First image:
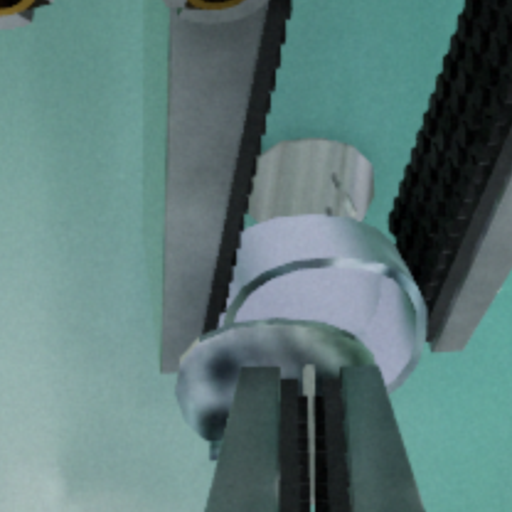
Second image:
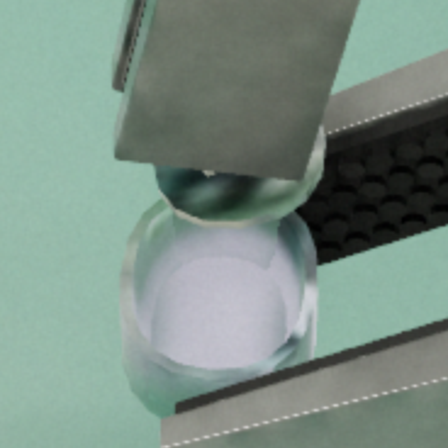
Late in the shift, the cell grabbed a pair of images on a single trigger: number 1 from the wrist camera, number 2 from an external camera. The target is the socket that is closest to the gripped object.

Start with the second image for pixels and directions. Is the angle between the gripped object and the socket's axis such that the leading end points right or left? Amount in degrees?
8.4 degrees right
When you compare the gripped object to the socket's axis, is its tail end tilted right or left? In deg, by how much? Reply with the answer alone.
8.4 degrees left
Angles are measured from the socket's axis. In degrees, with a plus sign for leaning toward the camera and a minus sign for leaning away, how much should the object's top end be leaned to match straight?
+10.7°
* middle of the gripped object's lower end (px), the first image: [278, 384]
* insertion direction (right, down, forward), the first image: [-0.22, -0.45, 0.87]
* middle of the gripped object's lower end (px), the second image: [239, 153]
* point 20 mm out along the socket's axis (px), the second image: [220, 185]
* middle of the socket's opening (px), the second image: [219, 281]
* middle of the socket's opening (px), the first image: [324, 336]
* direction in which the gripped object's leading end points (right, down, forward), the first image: [-0.03, -0.58, 0.81]
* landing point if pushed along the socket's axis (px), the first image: [257, 327]
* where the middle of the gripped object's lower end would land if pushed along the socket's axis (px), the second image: [238, 218]
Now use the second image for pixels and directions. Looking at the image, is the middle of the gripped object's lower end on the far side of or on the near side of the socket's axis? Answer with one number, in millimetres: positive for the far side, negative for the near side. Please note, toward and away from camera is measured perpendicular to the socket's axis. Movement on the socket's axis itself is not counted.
8.7
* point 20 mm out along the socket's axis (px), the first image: [361, 422]
